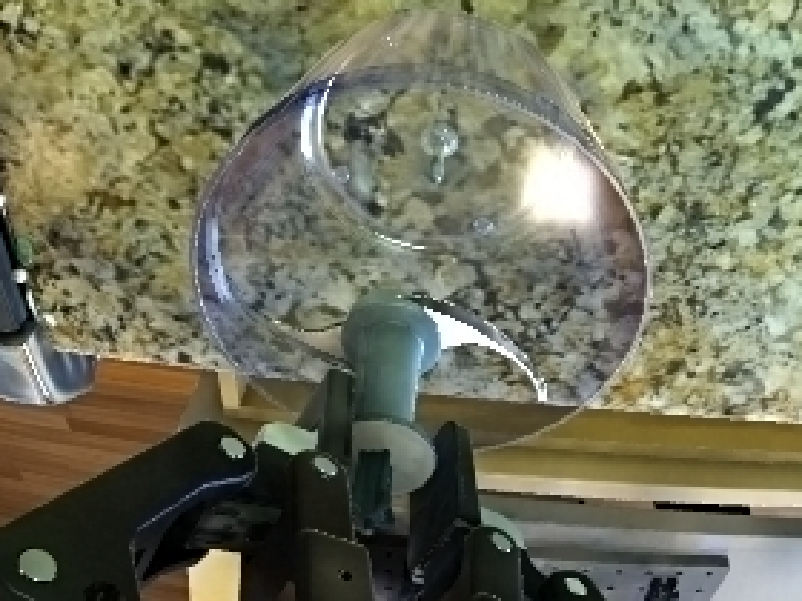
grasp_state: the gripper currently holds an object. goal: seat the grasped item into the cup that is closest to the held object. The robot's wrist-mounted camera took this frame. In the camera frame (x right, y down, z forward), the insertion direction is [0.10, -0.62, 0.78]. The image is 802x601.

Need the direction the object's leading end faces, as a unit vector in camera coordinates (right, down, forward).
[0.04, -0.54, 0.84]
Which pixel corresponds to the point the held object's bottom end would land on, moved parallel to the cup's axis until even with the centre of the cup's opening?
(393, 319)
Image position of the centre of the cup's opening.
(415, 298)
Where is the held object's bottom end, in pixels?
(392, 323)
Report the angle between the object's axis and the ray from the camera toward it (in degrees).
35 degrees
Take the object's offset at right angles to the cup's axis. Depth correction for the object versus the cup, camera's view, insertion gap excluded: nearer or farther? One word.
nearer
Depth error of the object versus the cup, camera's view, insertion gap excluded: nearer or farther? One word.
farther
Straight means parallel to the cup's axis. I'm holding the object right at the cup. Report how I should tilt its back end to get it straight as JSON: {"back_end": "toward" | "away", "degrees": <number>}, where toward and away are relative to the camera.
{"back_end": "away", "degrees": 6}
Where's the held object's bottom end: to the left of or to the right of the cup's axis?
Left
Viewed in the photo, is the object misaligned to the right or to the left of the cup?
Left
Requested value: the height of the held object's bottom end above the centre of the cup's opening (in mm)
1.8 mm
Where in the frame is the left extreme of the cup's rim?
(195, 261)
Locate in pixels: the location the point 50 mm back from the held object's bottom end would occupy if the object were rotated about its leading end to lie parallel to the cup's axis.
(369, 454)
